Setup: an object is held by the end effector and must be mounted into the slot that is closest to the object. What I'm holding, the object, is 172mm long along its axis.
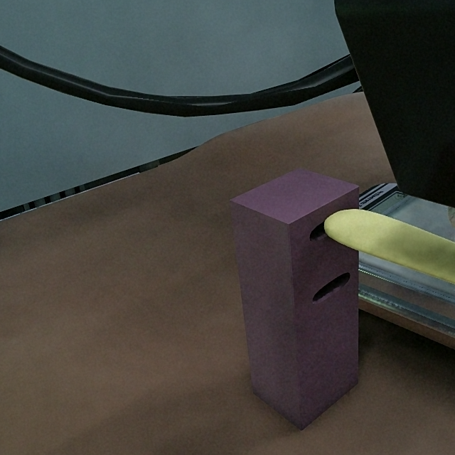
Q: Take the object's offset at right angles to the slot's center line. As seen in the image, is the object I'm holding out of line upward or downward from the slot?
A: upward

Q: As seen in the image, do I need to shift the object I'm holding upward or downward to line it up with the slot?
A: downward

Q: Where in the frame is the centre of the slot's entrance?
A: (330, 225)

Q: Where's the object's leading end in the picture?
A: (330, 217)

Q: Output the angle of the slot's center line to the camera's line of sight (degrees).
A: 55°

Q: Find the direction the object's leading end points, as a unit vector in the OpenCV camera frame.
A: [-0.64, -0.30, 0.71]

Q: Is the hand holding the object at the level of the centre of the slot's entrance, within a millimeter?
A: yes

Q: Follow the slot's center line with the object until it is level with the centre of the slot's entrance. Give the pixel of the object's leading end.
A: (330, 217)

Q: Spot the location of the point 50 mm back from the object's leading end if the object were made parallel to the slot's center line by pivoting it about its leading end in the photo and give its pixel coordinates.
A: (451, 261)
